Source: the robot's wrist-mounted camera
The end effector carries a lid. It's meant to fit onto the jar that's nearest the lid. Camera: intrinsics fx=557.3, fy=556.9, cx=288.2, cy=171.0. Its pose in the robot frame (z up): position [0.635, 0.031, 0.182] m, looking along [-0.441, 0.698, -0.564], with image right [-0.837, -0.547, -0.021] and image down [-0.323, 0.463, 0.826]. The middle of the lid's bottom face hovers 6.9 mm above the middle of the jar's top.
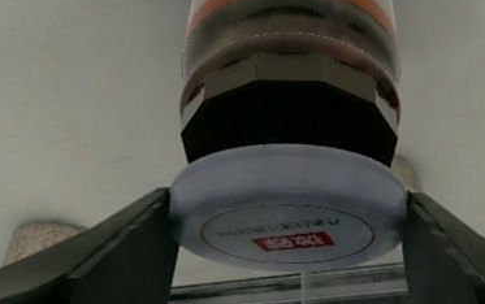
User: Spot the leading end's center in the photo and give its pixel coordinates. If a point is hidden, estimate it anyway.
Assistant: (288, 199)

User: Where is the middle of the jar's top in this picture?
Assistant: (288, 153)

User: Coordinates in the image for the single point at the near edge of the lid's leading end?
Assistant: (289, 142)

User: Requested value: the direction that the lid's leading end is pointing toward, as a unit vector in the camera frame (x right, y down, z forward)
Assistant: [0.01, -0.90, 0.44]

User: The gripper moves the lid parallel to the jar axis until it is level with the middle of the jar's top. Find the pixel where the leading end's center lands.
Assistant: (288, 178)

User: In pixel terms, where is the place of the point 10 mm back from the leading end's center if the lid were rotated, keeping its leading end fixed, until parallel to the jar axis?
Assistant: (287, 232)

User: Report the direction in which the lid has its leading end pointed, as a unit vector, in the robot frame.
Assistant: [0.08, -0.11, -0.99]

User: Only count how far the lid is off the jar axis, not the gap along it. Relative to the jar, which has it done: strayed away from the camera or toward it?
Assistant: away

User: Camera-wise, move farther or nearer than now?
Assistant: Nearer

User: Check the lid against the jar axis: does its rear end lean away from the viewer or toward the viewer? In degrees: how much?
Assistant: away, 8°

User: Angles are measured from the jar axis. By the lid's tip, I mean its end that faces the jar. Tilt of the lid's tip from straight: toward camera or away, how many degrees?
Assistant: Toward, 8°

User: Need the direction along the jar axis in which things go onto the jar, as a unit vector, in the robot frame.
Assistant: [0.00, 0.00, -1.00]

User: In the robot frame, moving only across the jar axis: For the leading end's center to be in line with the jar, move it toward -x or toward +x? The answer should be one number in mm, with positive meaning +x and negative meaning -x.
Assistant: 6.4

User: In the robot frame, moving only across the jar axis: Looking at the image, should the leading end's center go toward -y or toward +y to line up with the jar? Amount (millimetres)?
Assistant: -y, 9.7 mm
